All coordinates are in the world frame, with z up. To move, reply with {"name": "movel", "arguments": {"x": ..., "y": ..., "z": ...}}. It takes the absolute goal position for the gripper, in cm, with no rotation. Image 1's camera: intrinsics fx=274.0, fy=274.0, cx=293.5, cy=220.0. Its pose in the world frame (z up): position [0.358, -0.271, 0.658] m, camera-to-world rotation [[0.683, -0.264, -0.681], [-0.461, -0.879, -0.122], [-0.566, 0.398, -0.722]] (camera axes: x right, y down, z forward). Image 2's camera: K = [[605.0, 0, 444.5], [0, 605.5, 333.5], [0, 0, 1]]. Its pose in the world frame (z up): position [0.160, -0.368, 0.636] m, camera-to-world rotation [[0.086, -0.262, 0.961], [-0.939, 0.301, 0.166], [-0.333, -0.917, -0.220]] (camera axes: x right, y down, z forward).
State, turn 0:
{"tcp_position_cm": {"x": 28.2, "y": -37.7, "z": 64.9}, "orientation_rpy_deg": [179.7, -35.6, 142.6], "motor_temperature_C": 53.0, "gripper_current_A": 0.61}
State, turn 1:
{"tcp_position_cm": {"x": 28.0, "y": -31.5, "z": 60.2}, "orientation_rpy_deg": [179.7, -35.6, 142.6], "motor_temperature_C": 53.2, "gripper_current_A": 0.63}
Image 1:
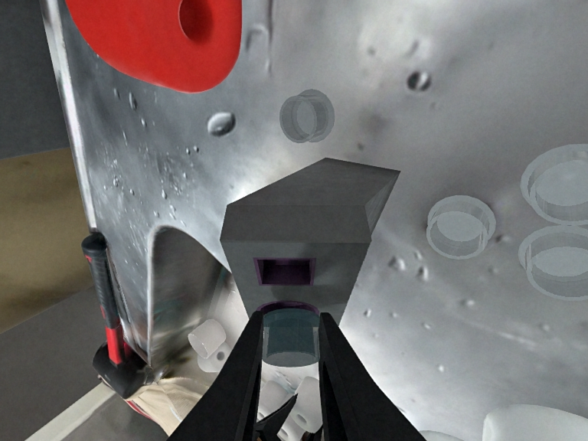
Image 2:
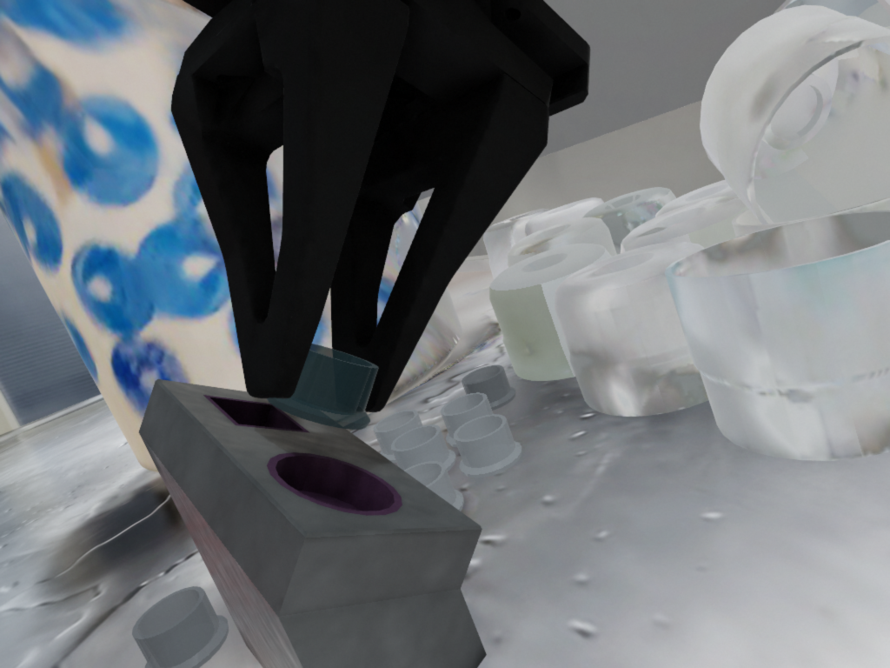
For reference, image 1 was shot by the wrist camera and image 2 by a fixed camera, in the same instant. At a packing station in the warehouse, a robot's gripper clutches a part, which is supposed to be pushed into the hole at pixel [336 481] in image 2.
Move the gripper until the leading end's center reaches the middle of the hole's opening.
{"name": "movel", "arguments": {"x": 26.6, "y": -31.9, "z": 59.1}}
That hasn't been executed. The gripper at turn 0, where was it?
{"x": 28.2, "y": -37.7, "z": 64.9}
